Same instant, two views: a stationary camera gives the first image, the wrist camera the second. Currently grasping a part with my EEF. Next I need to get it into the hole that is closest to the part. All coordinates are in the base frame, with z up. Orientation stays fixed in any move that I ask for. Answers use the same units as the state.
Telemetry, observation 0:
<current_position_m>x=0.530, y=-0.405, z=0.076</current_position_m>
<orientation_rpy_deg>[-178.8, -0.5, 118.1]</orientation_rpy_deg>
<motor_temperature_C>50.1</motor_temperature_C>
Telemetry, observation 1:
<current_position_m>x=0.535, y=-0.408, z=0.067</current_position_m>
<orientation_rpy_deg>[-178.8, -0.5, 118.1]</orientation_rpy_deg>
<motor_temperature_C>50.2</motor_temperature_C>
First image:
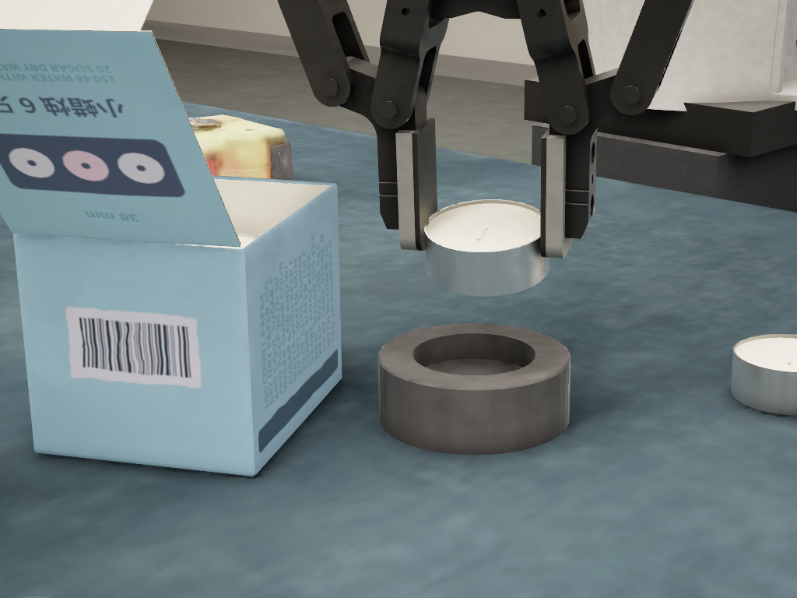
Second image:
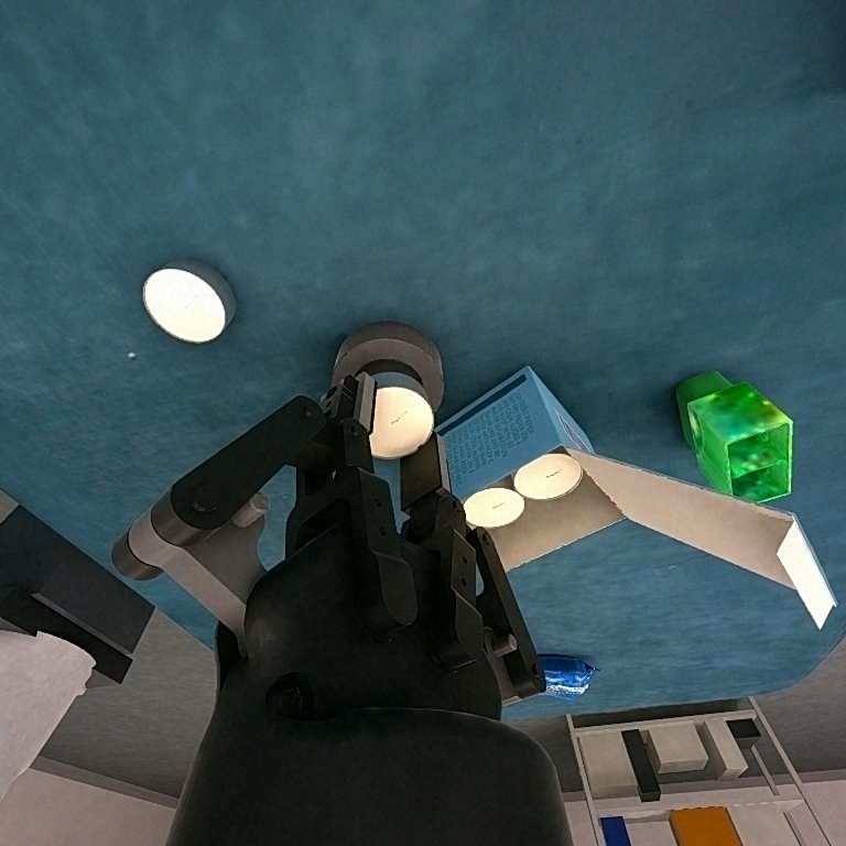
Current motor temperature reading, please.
50.2 C
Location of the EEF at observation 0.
x=0.530, y=-0.405, z=0.076
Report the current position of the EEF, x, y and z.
x=0.535, y=-0.408, z=0.067
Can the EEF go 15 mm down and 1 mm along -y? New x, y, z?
x=0.535, y=-0.409, z=0.052
